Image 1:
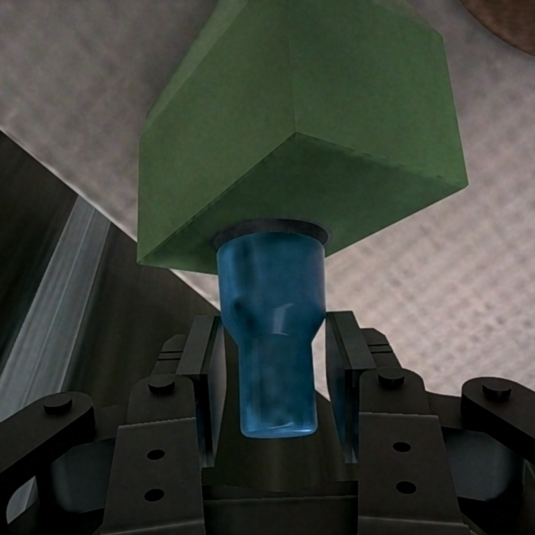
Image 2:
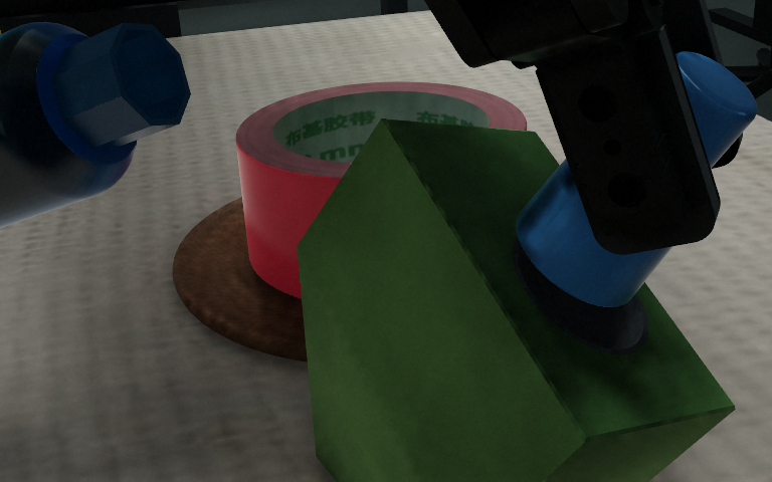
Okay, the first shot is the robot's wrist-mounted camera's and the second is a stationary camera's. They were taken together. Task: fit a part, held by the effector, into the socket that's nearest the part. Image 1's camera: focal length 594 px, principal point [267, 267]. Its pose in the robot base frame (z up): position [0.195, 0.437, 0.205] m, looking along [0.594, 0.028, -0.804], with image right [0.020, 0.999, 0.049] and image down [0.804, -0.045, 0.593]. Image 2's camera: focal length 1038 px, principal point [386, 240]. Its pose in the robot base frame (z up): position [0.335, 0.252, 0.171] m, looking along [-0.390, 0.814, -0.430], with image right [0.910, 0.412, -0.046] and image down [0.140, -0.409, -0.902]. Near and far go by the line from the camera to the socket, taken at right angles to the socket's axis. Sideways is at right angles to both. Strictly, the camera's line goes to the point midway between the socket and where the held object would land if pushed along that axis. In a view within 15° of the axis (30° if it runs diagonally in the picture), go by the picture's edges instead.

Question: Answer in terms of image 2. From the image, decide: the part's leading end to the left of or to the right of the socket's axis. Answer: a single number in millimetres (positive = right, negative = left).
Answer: -5.6

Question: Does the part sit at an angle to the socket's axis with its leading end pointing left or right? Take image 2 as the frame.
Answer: Right

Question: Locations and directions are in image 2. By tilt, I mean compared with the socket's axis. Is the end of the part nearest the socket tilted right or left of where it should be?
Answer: right
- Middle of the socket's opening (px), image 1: [271, 241]
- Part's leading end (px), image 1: [270, 253]
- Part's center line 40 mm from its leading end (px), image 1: [277, 404]
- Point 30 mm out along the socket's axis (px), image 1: [277, 346]
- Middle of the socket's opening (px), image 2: [581, 288]
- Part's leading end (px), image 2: [575, 254]
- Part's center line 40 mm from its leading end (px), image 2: [694, 110]
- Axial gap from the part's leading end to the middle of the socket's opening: 5.6 mm
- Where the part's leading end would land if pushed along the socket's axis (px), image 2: [559, 272]
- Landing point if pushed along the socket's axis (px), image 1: [269, 234]
